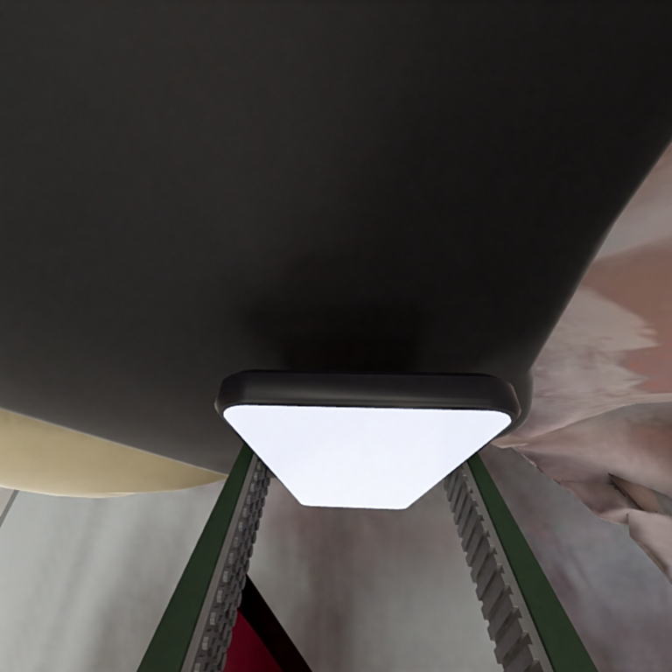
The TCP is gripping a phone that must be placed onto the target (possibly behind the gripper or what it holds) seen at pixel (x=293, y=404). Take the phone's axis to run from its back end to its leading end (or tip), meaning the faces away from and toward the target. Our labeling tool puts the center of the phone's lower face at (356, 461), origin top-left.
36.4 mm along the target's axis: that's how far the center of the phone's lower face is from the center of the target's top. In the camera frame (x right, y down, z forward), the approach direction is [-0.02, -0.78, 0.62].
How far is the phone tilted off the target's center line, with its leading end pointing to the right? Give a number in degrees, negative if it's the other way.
+3
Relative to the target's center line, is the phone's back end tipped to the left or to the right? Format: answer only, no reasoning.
left
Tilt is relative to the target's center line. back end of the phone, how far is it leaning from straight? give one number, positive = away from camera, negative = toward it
+2°
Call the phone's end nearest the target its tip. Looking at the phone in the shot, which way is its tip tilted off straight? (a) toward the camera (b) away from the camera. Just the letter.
a
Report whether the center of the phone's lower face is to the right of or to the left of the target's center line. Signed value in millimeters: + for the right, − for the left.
+31.5
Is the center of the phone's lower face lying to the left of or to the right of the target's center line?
right
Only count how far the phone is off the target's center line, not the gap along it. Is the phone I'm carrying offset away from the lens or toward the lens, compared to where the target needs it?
It's offset toward the lens.
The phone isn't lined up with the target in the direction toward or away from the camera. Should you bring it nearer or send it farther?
Farther
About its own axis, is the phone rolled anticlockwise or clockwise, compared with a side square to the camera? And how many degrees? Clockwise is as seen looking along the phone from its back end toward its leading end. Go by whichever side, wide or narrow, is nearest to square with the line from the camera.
1° clockwise
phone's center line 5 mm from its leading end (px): (356, 473)
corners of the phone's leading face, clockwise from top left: (213, 365), (523, 370), (405, 494), (301, 490)
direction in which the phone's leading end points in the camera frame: [0.04, -0.80, 0.60]
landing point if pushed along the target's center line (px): (351, 388)
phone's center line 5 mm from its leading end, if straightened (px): (356, 473)
